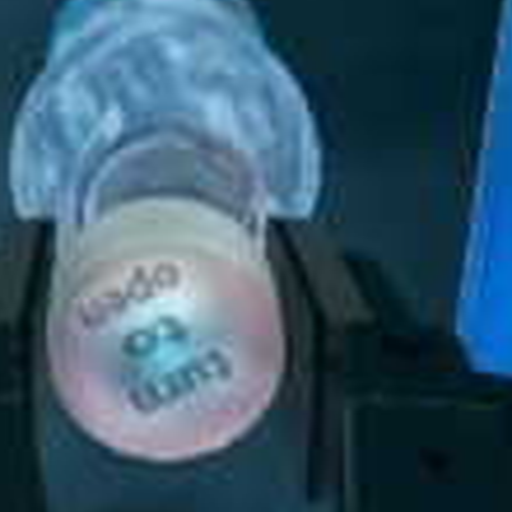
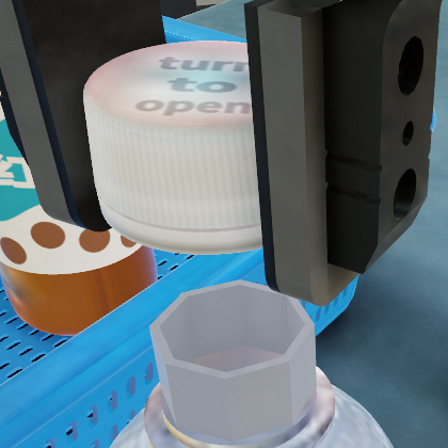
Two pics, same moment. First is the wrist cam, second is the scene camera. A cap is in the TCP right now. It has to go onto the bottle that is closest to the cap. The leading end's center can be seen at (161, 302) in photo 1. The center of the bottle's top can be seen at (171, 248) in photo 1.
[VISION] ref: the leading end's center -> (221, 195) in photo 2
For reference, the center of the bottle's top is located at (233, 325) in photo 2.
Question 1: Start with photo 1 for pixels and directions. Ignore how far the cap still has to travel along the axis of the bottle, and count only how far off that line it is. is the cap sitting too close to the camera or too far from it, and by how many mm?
too close to the camera, 2.0 mm

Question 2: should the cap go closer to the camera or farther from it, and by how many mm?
farther from the camera, 2.0 mm

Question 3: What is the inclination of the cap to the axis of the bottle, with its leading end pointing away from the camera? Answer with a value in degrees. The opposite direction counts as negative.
+0.7

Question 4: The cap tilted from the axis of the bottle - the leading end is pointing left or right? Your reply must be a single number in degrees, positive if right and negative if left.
-1.0
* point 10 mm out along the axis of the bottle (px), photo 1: (173, 272)
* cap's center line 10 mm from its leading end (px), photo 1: (164, 333)
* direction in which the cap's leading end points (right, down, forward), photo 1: [0.00, -0.23, 0.97]
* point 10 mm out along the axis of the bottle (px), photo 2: (227, 274)
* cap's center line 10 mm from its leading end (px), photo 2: (212, 127)
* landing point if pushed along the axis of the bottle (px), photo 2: (236, 335)
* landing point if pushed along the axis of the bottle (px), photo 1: (158, 237)
